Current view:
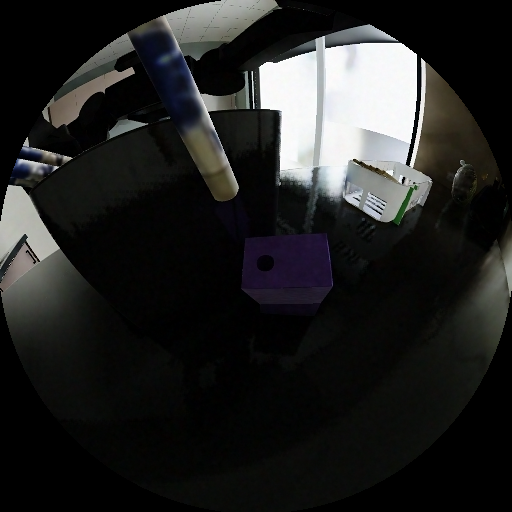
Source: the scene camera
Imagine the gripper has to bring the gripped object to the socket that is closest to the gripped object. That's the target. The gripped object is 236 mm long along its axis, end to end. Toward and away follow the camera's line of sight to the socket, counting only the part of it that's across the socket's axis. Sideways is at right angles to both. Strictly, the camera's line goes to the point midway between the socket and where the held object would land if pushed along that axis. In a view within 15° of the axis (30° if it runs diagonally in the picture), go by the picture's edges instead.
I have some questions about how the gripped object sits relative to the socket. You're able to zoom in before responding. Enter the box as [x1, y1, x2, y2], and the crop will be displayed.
[130, 120, 330, 320]
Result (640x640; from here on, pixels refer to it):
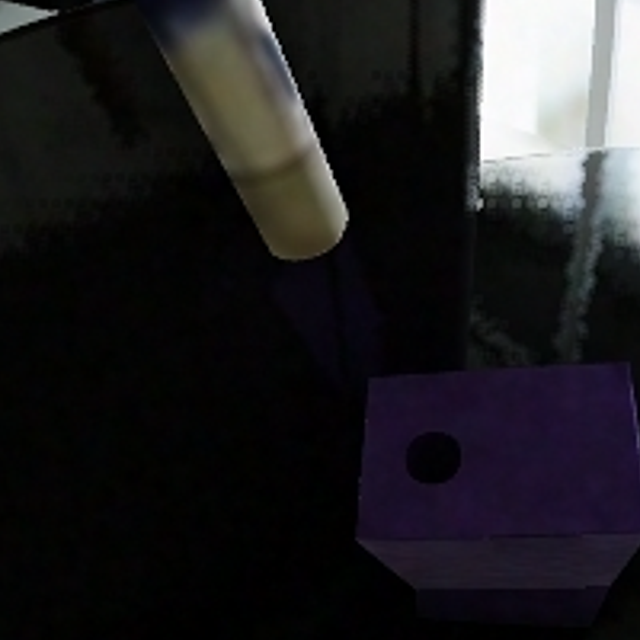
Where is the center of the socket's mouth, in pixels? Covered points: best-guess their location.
(433, 457)
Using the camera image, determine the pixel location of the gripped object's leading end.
(311, 237)
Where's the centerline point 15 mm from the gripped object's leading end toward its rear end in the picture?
(241, 92)
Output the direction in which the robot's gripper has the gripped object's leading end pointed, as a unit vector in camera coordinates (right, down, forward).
[0.24, 0.49, 0.84]
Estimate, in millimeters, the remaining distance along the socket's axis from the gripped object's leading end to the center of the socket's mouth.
39.9 mm
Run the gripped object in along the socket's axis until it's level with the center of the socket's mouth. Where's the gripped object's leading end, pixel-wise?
(408, 431)
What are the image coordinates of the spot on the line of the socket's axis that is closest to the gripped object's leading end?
(347, 268)
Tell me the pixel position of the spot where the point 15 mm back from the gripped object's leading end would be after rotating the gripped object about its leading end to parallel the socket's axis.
(241, 99)
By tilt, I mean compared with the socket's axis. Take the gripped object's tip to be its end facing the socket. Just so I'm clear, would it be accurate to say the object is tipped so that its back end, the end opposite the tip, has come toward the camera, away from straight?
No
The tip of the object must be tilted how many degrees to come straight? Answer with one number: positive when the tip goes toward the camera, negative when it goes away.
-4.9°
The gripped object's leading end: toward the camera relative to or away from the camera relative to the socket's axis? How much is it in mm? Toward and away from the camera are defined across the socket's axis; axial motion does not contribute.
away, 5.5 mm
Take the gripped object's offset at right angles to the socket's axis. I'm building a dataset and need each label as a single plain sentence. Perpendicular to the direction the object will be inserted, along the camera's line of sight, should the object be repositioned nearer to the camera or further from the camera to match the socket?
It should be repositioned nearer to the camera.
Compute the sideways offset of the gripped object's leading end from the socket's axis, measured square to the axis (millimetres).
5.7 mm
